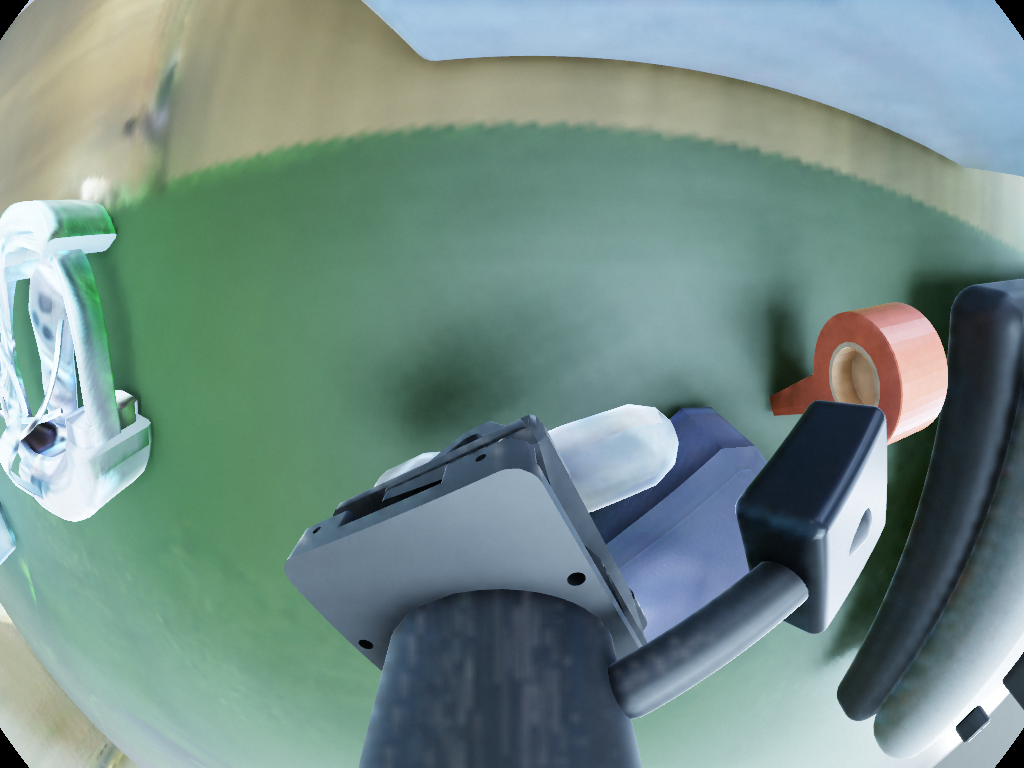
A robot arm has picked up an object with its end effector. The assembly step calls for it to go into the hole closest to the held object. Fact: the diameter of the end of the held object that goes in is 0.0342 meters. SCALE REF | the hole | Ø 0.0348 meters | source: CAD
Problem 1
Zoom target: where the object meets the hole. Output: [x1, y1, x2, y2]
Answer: [470, 120, 1000, 650]
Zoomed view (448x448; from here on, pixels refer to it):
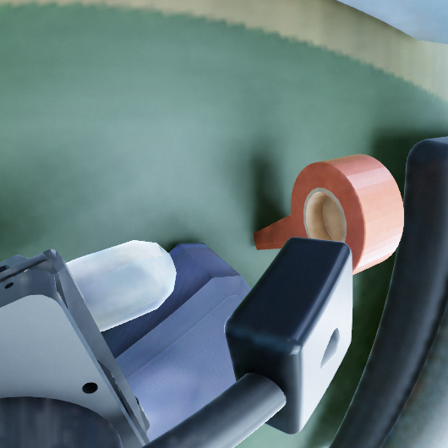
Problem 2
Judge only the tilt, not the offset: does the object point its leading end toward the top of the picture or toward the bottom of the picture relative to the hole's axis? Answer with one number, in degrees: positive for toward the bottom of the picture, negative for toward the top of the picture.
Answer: -8
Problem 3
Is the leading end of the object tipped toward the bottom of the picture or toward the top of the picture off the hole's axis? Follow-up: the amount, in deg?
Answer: Up, 8°
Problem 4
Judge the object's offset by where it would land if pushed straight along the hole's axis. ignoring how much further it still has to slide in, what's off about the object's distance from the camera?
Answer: it's too close
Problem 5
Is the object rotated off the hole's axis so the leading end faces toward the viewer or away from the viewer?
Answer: Toward
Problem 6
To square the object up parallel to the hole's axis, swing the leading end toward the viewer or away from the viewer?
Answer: Away
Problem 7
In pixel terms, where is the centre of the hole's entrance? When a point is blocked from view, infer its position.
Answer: x=323, y=222
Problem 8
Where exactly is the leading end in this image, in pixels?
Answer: x=172, y=263
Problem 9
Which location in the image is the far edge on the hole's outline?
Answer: x=307, y=227
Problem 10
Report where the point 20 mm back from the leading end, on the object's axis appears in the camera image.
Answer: x=133, y=278
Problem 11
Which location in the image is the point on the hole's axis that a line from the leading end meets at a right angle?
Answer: x=169, y=264
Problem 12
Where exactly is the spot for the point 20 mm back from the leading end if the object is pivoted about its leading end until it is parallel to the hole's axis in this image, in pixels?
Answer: x=132, y=273
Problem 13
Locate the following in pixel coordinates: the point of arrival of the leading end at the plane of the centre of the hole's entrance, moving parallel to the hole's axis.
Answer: x=328, y=220
